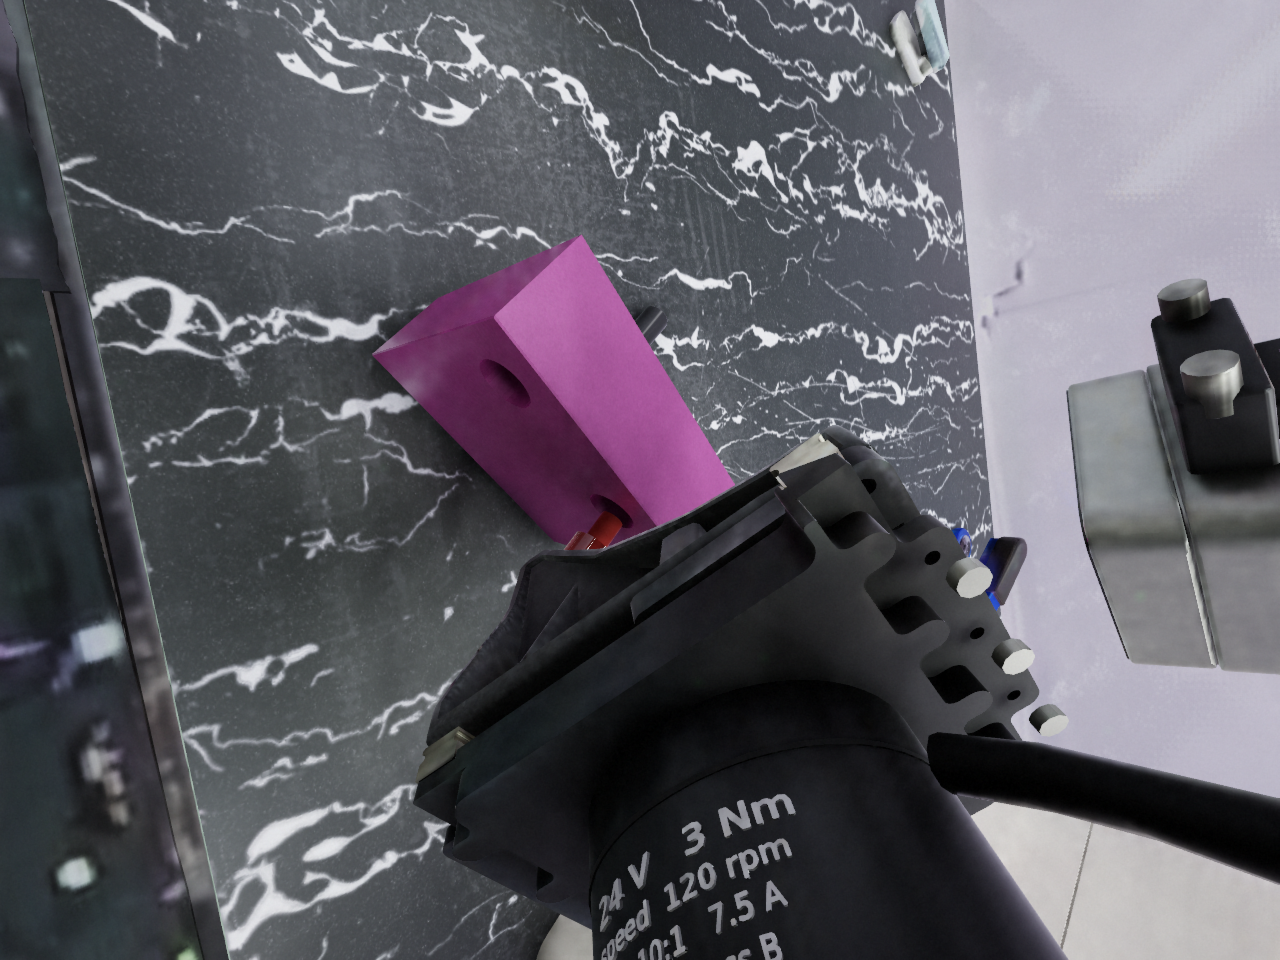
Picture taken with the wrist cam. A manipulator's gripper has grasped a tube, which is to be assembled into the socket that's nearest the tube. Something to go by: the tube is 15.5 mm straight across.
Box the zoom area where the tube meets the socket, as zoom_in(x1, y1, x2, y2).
zoom_in(560, 460, 660, 560)
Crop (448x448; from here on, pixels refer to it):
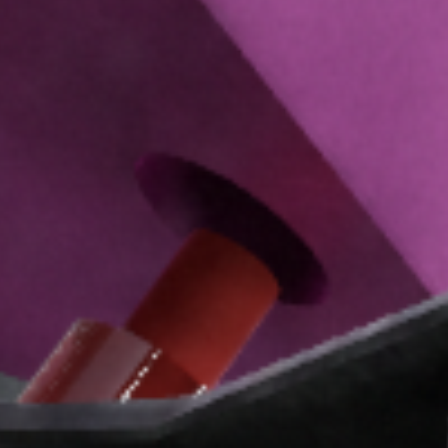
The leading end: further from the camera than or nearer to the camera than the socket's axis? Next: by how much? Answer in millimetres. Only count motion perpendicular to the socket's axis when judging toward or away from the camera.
3.4 mm further
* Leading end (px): [234, 264]
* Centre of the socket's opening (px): [231, 231]
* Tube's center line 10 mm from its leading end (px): [166, 359]
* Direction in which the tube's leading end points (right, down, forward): [0.53, -0.73, 0.43]
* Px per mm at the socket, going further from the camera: 4.1
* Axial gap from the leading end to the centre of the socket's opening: 1.0 mm
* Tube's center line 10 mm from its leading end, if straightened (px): [165, 359]
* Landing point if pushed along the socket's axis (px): [241, 255]
